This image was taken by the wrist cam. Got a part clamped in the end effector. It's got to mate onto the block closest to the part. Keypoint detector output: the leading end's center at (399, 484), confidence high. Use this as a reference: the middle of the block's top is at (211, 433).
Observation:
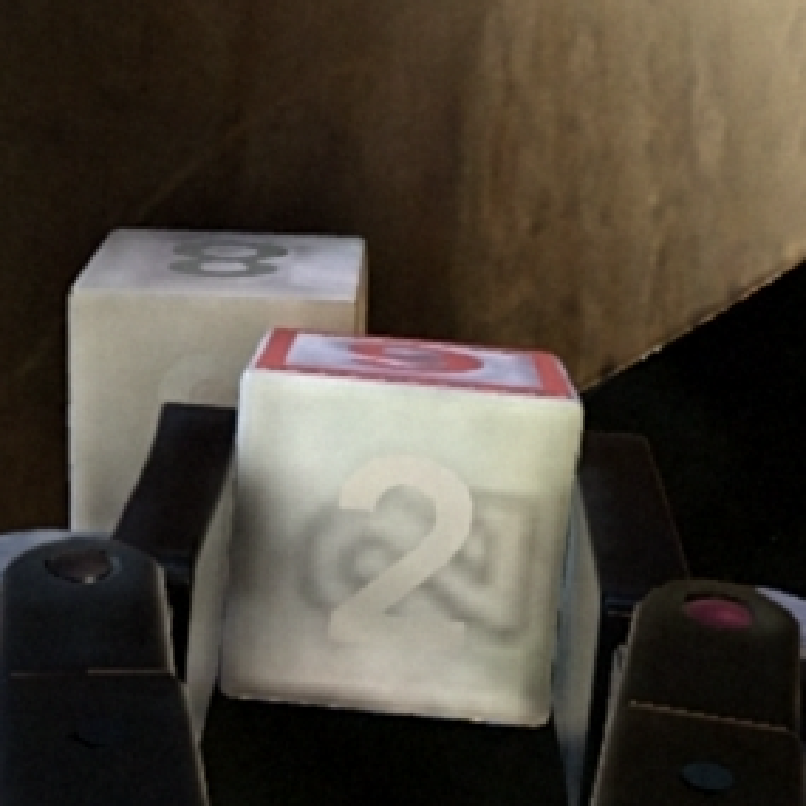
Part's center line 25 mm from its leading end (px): (397, 539)
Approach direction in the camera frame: [0.05, -0.28, 0.96]
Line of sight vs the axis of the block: 19°
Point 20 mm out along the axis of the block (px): (188, 498)
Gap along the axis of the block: 4.0 mm
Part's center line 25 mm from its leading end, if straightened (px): (394, 576)
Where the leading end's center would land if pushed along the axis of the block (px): (400, 471)

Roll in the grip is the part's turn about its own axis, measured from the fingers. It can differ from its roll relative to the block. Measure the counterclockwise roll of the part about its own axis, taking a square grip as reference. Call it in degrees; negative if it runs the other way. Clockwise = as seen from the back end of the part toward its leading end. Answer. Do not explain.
-1

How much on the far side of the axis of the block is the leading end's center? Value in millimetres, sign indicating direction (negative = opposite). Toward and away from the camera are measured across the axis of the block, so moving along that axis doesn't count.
0.1

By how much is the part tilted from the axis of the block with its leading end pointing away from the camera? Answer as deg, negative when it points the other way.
8

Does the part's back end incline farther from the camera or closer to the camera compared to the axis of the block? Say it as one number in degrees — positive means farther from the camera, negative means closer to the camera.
-8

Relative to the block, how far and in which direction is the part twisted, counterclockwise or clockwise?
It's twisted 4° clockwise.
